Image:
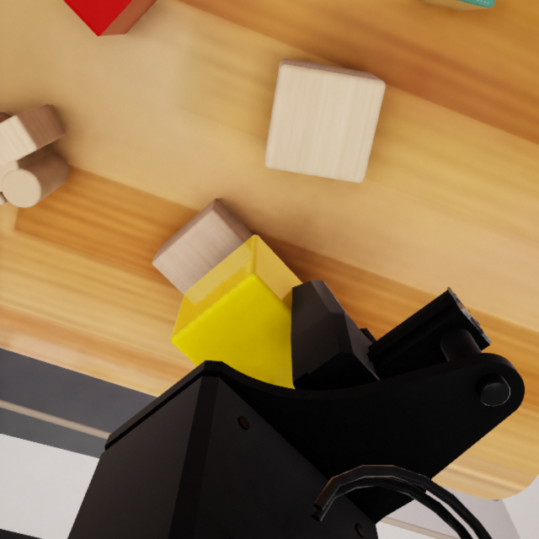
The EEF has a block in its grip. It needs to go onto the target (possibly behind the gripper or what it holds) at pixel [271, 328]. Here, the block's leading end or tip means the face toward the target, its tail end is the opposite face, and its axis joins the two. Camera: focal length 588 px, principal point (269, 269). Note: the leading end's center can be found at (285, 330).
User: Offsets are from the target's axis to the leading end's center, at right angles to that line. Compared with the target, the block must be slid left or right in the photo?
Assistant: Left

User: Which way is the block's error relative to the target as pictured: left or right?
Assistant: Right

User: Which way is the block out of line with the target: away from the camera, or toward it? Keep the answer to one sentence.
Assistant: It is out of line toward the camera.

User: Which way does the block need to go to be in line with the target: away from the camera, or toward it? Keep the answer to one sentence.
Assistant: It needs to go away from the camera.

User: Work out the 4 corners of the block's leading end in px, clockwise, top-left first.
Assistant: (183, 292), (255, 231), (382, 366), (311, 416)

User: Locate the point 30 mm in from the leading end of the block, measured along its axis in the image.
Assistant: (288, 384)

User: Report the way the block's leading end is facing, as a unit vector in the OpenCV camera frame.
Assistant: [0.00, -0.39, 0.92]

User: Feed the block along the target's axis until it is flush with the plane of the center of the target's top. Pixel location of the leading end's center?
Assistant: (285, 308)

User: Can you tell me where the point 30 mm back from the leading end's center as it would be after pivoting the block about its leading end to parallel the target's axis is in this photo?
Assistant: (286, 384)

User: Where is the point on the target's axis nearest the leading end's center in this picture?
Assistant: (270, 351)
